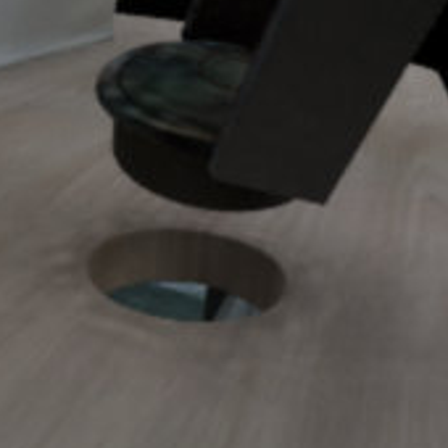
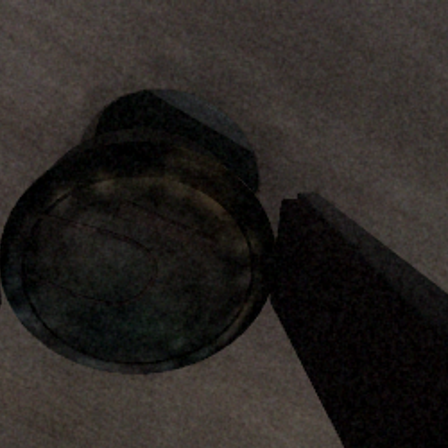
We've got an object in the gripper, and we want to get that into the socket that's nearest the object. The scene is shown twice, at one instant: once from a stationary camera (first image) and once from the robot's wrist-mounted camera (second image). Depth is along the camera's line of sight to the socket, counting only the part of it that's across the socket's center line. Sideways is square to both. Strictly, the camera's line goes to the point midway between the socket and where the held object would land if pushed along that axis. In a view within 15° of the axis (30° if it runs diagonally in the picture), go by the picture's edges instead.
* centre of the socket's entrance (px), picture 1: (187, 267)
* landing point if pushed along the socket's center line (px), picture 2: (166, 176)
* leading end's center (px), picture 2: (138, 234)
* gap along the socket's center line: 27.5 mm
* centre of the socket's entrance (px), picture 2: (163, 187)
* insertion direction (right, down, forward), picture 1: [-0.16, 0.87, 0.47]
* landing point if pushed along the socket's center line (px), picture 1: (199, 269)
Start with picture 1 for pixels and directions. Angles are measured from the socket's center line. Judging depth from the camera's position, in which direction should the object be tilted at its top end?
Away from the camera's position
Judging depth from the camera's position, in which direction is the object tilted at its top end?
Toward the camera's position
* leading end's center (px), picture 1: (215, 150)
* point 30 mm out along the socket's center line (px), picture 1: (202, 137)
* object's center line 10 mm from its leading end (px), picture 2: (139, 262)
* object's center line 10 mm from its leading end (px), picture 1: (222, 108)
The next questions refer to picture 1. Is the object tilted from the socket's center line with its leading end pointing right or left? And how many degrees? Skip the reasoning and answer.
2° left
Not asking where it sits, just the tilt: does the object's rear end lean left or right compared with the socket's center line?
right
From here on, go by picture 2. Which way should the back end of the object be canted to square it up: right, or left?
It should be canted left.
